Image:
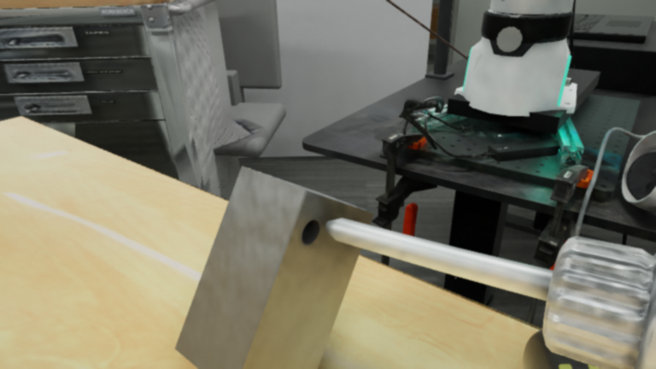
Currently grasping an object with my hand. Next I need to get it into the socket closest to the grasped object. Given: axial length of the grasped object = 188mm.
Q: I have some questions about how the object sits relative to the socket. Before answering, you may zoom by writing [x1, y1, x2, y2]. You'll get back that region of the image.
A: [250, 180, 420, 350]
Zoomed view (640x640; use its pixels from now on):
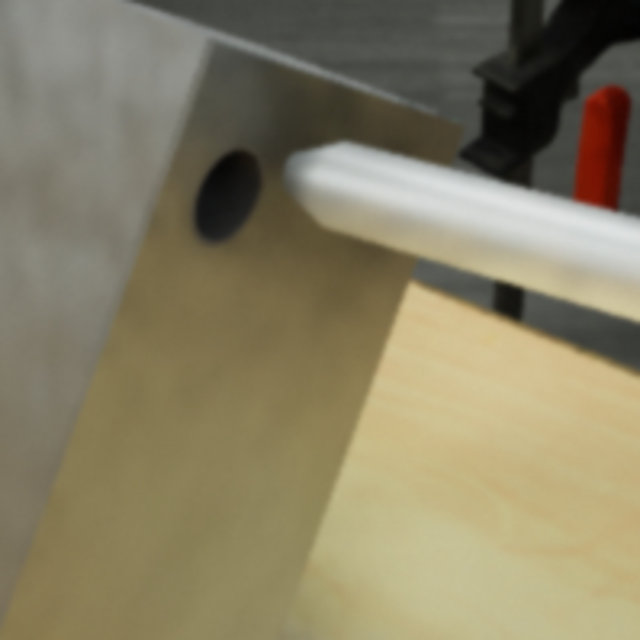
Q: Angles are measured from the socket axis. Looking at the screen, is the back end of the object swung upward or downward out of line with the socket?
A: upward
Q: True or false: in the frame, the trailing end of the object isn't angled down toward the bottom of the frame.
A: True
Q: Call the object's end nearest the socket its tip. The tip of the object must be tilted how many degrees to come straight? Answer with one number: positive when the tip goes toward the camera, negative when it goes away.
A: +2°
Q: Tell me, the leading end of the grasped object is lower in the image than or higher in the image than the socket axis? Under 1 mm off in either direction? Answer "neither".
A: higher
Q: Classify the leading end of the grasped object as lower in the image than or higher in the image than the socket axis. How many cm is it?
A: higher, 0.35 cm
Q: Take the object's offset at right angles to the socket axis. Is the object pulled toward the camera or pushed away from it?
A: pushed
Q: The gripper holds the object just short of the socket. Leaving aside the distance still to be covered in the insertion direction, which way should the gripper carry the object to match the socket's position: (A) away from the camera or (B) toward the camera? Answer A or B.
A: B
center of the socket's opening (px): (228, 195)
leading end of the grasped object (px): (293, 172)
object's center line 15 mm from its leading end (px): (467, 221)
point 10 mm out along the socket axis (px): (335, 243)
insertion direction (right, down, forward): [-0.78, -0.28, 0.56]
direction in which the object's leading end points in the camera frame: [-0.80, -0.17, 0.58]
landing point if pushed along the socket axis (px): (261, 158)
